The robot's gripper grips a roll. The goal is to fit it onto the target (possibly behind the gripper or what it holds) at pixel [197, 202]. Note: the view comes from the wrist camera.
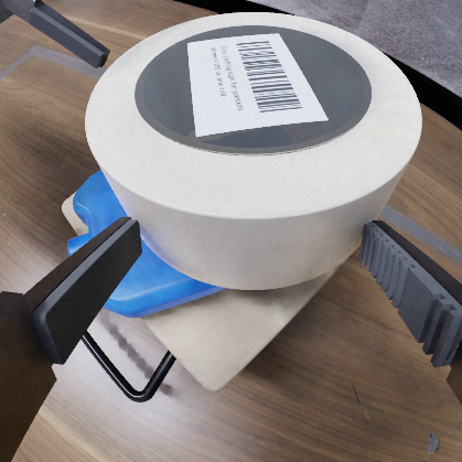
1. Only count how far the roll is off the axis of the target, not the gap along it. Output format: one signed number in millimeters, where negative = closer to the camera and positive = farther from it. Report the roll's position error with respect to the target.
7.1
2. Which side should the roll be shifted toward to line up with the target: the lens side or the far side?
the lens side
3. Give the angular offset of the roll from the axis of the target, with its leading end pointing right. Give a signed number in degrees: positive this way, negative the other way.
+7
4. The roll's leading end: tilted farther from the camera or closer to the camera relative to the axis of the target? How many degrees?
closer, 6°
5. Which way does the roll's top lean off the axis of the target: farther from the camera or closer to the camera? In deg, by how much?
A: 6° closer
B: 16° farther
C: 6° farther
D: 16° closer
C
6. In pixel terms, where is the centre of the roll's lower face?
(253, 163)
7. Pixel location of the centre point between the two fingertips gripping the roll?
(251, 237)
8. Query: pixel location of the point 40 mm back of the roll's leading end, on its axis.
(253, 90)
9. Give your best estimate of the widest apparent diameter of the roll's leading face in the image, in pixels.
254 px
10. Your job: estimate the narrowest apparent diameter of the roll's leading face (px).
202 px
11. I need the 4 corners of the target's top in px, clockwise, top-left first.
(71, 178), (282, 123), (339, 232), (94, 314)
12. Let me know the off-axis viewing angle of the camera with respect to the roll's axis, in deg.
42°
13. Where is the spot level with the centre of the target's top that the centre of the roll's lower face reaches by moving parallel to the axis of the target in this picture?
(247, 193)
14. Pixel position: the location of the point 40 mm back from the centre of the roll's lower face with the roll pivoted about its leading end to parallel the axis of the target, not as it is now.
(267, 98)
